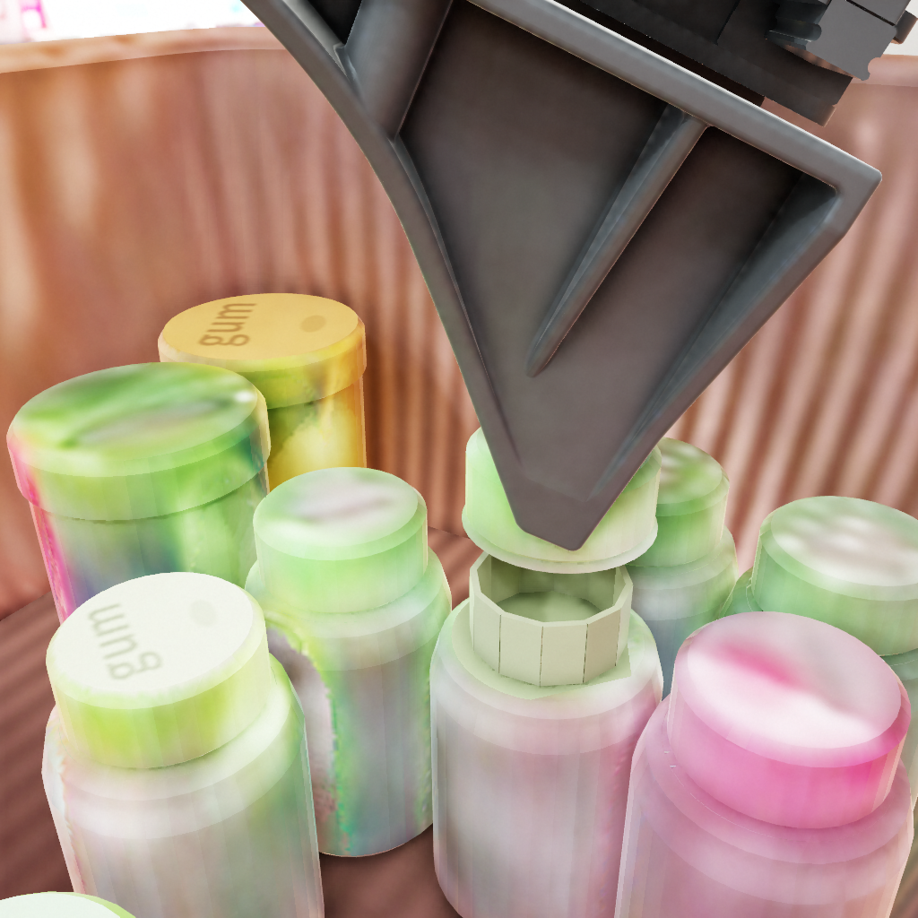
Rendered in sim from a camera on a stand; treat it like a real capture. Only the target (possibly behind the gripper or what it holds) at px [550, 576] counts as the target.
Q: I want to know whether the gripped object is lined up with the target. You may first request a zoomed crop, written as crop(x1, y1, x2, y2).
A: crop(420, 340, 720, 640)
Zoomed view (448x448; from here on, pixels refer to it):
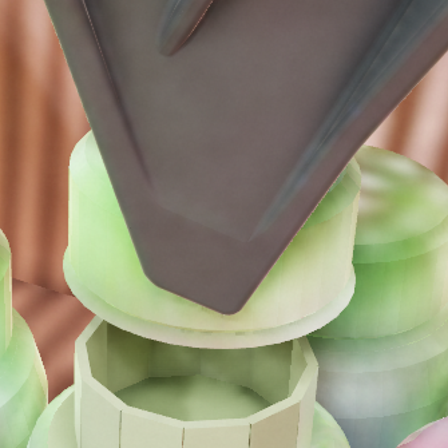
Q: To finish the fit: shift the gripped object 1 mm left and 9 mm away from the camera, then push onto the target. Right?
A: Not yet. That move goes the wrong way. Move the gripped object 1 mm left and 9 mm towards the camera. Then slide it straight on.
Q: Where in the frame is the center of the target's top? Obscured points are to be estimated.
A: (195, 353)
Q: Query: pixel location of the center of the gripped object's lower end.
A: (208, 265)
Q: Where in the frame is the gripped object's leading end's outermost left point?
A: (63, 256)
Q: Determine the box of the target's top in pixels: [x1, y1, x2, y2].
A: [75, 288, 316, 428]
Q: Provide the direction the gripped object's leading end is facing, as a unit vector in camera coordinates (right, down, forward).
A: [0.00, 0.88, 0.47]
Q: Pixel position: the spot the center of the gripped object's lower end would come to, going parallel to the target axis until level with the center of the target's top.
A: (205, 315)
